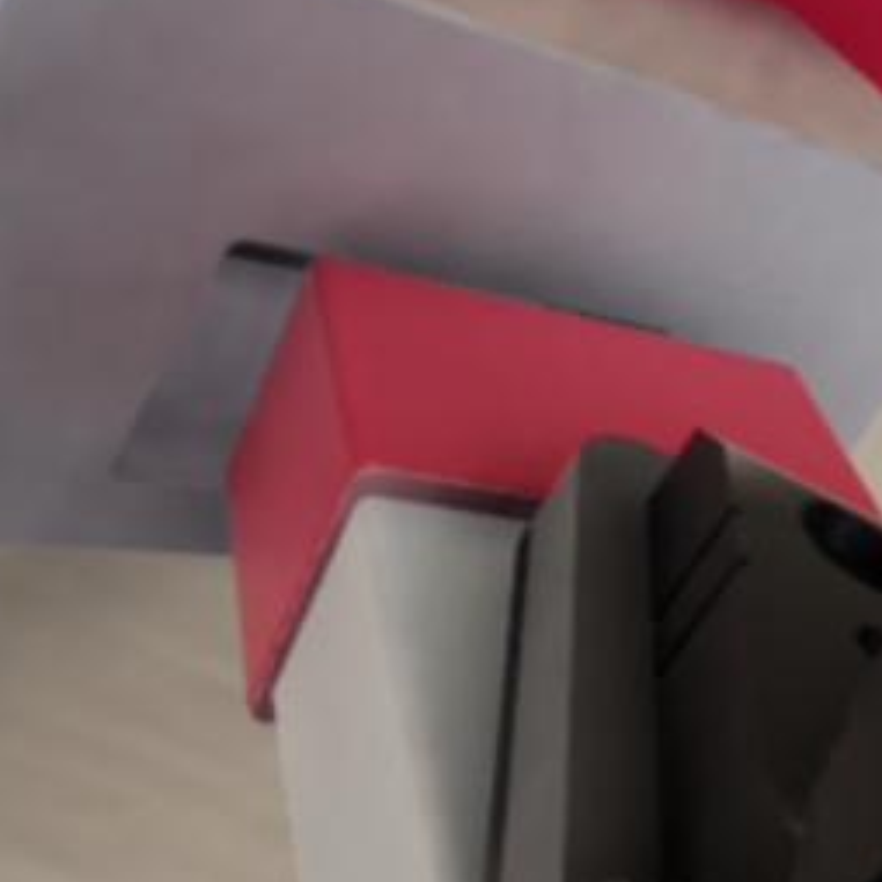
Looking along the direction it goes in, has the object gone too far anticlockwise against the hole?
Yes
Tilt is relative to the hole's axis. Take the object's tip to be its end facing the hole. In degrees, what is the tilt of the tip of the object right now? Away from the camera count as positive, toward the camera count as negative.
+11°
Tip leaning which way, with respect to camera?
Away from the camera.
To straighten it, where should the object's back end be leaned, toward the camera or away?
It should be leaned away from the camera.
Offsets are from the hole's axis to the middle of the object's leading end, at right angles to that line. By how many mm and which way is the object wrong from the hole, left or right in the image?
5.6 mm right
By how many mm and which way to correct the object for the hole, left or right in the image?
5.6 mm left
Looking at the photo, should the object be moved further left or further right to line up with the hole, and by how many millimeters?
Further left, 5.6 mm
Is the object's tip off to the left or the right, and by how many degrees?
The right, 9°
